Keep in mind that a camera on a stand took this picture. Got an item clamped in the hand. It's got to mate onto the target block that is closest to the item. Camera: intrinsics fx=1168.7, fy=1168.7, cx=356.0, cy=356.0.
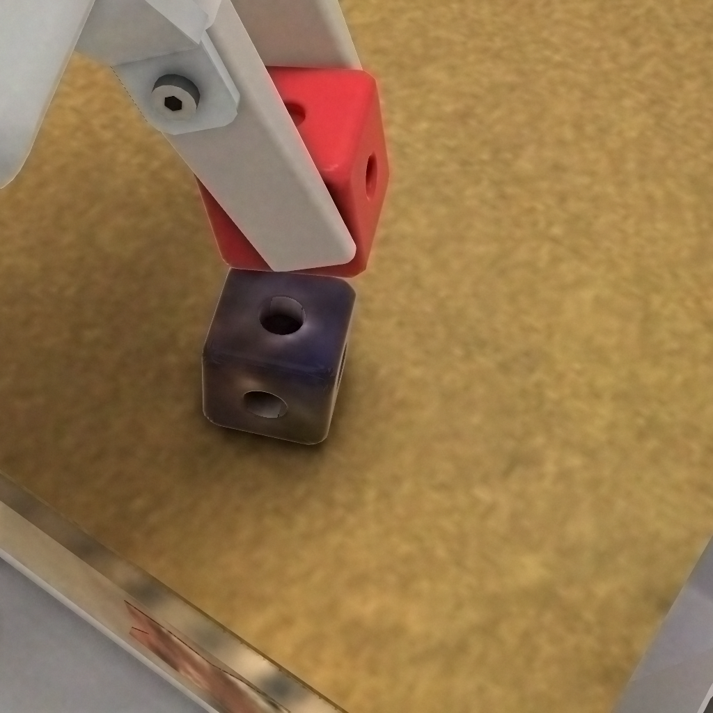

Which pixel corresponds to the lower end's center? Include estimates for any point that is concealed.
(309, 223)
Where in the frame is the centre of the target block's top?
(281, 314)
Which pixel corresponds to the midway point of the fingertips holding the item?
(330, 196)
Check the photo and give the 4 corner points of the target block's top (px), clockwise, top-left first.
(234, 253), (356, 278), (332, 379), (202, 352)
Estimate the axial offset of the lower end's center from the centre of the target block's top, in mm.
36
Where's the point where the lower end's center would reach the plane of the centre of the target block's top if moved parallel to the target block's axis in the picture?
(301, 316)
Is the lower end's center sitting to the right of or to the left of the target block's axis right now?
right
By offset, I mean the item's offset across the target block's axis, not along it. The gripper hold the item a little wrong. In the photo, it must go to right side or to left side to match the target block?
Left side
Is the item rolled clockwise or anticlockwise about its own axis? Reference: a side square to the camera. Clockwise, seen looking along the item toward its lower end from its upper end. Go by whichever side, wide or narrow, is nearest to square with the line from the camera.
clockwise
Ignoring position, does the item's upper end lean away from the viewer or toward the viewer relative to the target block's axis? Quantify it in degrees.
1 degree away
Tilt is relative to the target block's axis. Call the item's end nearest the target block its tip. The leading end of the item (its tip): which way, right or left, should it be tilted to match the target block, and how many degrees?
Left, 12°
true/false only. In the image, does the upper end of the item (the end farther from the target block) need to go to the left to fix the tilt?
false
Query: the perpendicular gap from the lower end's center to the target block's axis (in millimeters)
5
